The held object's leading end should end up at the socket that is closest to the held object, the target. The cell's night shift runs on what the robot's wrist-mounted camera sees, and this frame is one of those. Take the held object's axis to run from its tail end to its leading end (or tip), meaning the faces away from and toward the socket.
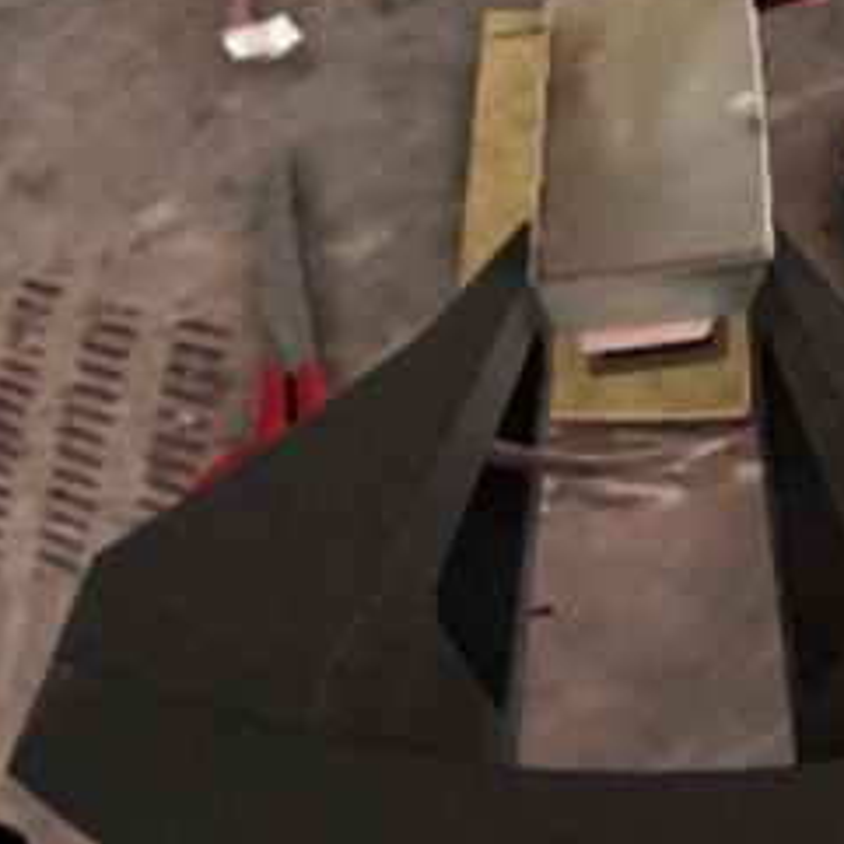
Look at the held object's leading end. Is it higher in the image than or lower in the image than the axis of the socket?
Lower
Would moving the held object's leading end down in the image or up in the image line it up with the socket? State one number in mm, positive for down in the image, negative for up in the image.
-3.3
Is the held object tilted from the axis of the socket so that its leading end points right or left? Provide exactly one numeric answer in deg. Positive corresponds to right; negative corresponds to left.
1
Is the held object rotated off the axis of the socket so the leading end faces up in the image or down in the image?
Down
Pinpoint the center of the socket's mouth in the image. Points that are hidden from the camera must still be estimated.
(657,263)
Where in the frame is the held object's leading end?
(644,246)
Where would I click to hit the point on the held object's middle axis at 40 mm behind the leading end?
(637,152)
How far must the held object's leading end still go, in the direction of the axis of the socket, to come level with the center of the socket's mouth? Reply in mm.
Can't tell exactly when looking along the axis: about 11 to 29 mm. A look from the side would settle it.
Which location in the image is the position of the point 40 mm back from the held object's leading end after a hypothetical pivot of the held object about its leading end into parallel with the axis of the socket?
(640,161)
